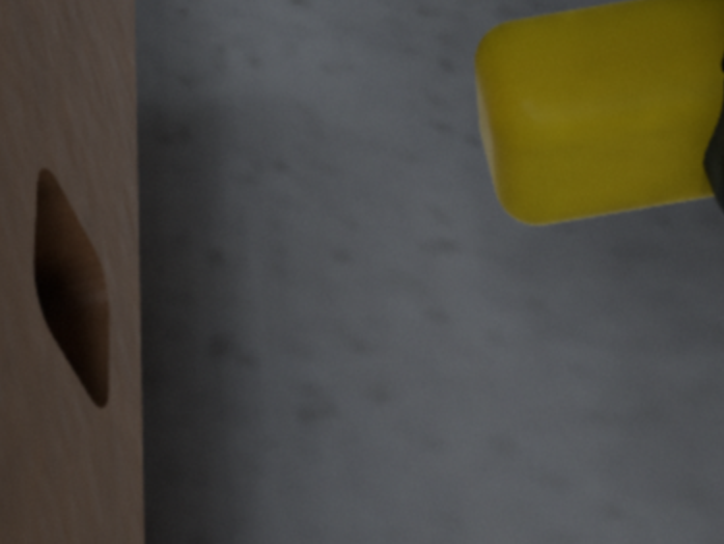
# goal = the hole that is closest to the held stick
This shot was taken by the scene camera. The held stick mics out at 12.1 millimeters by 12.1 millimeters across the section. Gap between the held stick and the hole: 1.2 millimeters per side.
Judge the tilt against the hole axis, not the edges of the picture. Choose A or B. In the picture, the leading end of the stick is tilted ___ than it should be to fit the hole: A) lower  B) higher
B

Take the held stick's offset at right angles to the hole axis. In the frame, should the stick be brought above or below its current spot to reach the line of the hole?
Below

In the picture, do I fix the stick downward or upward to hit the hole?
Fix it downward in the picture.

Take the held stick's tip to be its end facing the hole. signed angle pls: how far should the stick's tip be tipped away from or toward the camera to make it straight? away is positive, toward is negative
+5.5°

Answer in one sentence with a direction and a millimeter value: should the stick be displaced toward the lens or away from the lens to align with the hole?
It should be displaced 3 mm toward the lens.
